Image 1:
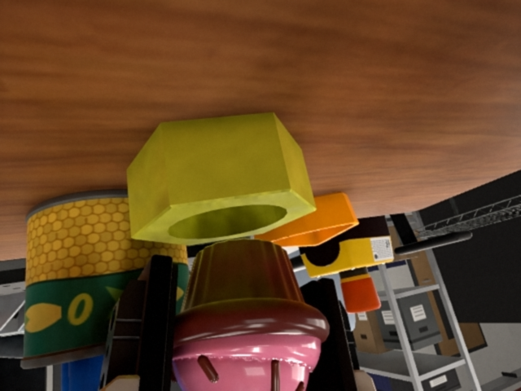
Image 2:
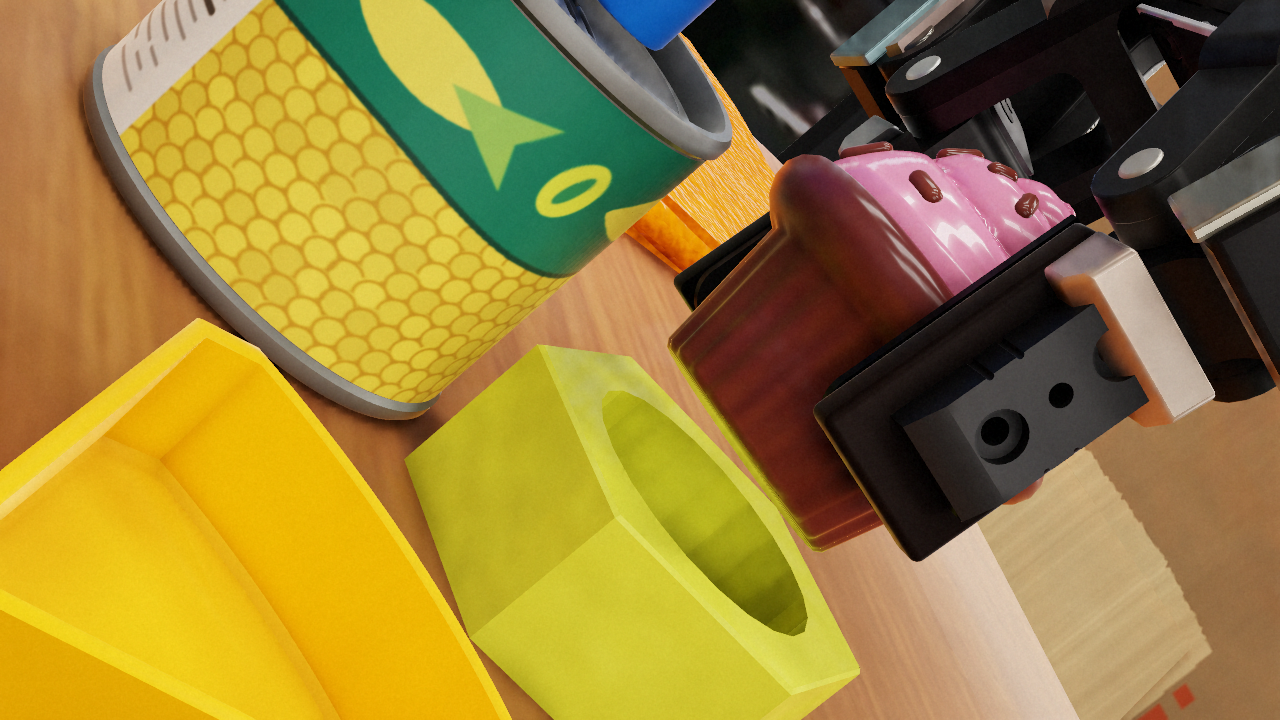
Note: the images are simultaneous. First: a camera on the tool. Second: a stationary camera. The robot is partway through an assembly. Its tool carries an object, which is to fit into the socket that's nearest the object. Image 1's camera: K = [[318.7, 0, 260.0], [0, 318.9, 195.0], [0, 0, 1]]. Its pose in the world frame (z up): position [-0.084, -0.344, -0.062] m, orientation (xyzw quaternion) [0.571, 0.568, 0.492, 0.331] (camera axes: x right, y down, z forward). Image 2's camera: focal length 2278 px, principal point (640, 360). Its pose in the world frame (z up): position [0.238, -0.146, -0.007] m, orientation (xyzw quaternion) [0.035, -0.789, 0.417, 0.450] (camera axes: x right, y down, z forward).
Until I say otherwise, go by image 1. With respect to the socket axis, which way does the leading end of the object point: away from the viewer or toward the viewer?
away
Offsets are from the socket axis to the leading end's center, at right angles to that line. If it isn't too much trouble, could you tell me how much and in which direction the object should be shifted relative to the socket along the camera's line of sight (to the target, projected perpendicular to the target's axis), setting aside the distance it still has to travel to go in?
8.9 mm toward the camera
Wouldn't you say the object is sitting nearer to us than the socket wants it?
No
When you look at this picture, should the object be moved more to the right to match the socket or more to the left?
left
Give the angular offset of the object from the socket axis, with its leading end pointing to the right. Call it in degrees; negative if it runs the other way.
6.7
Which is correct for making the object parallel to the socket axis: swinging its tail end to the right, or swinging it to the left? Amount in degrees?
right, 6.7°
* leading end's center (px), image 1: (241, 258)
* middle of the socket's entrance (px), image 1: (228, 224)
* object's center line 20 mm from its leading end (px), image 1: (244, 316)
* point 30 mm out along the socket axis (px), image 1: (244, 317)
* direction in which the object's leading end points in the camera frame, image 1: [-0.08, -0.83, 0.55]
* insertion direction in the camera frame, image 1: [-0.19, -0.94, 0.30]
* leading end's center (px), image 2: (739, 448)
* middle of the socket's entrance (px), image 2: (706, 510)
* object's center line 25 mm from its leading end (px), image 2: (900, 333)
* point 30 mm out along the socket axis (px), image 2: (882, 367)
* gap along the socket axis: 10.9 mm
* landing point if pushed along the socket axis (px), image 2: (675, 501)
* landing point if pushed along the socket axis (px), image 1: (236, 228)
